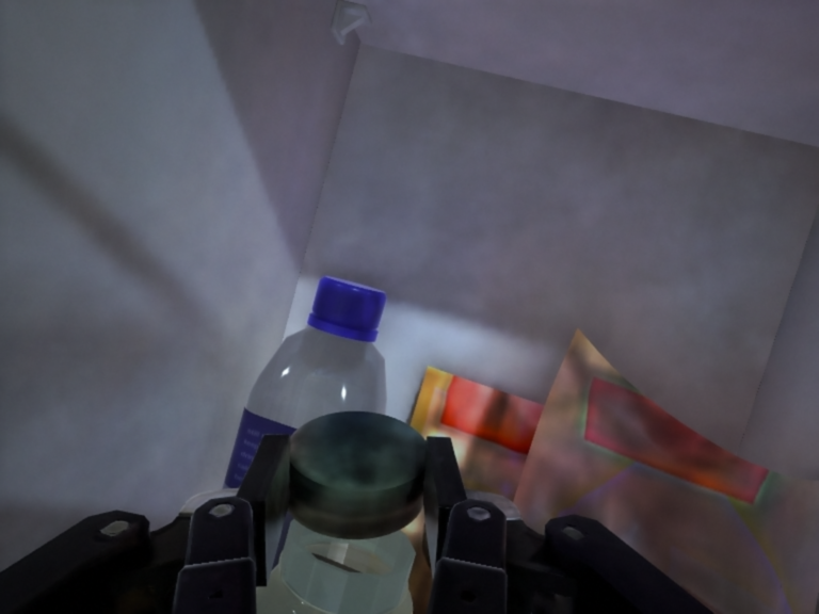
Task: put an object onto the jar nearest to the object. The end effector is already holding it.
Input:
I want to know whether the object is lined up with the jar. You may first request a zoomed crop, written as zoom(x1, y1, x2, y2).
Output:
zoom(230, 344, 500, 614)
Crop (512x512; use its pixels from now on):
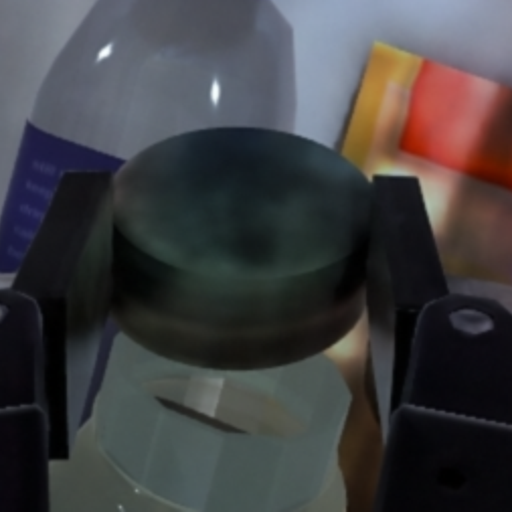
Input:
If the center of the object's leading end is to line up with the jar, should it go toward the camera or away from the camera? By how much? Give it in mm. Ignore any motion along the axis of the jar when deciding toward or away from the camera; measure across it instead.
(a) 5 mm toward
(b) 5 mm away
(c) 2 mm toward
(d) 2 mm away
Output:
a
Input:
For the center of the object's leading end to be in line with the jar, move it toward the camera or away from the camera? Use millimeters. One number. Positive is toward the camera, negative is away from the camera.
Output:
5
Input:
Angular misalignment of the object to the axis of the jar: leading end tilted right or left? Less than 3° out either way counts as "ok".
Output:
right
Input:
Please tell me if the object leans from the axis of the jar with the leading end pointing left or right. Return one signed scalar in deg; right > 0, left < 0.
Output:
9
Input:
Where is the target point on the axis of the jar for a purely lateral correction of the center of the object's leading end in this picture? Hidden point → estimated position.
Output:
(253, 295)
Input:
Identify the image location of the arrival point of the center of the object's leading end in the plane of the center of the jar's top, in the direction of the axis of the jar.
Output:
(217, 344)
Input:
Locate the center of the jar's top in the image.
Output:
(233, 366)
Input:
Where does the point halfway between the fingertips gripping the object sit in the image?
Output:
(241, 233)
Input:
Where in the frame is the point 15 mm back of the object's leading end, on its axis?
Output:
(243, 195)
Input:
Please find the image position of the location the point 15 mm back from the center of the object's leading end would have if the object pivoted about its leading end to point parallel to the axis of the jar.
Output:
(260, 189)
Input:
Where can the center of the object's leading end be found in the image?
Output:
(236, 275)
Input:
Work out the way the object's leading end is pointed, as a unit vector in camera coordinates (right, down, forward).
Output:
[-0.10, 0.95, 0.28]
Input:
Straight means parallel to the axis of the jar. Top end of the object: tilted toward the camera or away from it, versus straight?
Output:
Toward
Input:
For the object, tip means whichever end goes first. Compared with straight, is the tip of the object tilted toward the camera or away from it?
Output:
The tip is tilted 13° away from the camera.
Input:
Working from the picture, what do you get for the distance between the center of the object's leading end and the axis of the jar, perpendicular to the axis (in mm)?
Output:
7 mm
